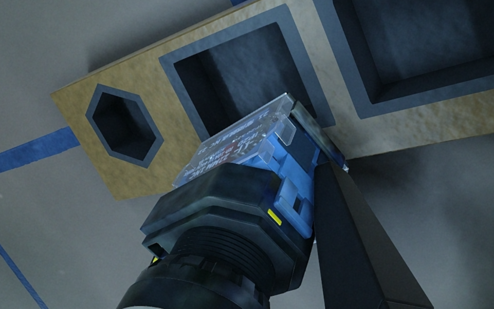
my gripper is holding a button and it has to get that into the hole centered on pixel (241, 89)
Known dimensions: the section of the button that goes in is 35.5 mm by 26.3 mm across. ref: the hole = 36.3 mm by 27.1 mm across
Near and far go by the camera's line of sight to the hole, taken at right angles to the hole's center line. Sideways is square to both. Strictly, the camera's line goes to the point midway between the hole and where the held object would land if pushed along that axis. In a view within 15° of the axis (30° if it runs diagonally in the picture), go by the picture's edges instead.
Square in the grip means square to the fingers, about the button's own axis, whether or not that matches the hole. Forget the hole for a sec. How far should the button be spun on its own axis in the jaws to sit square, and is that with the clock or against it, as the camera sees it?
7 degrees with the clock
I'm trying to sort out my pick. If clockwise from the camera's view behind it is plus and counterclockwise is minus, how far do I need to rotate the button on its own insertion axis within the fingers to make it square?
7°
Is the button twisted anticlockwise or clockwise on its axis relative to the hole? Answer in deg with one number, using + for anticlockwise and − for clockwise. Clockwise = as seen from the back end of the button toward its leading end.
12
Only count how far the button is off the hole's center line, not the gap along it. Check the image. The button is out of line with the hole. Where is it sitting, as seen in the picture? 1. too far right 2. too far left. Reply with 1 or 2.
1
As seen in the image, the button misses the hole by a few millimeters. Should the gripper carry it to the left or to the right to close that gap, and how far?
To the left, 18 mm
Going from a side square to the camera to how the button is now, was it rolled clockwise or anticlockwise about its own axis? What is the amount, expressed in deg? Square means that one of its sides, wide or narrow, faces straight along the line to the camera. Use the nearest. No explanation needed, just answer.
Clockwise, 32°
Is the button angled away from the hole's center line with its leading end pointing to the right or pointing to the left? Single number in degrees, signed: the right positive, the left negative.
-10
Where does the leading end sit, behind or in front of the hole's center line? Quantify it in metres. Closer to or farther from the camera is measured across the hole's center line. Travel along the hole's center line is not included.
Behind, 0.002 m
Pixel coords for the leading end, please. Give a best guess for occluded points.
(272,153)
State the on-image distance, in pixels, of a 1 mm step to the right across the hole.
3.6
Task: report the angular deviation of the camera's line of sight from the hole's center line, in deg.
36°
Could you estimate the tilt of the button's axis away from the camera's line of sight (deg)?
41°
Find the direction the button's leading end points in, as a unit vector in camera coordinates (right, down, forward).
[0.31, -0.60, 0.73]
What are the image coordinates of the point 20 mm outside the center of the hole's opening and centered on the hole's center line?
(205,121)
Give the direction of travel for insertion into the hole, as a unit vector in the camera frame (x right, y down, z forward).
[0.44, -0.50, 0.75]
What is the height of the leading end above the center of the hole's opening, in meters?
0.008 m
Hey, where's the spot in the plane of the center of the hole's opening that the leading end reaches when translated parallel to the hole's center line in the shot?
(284,138)
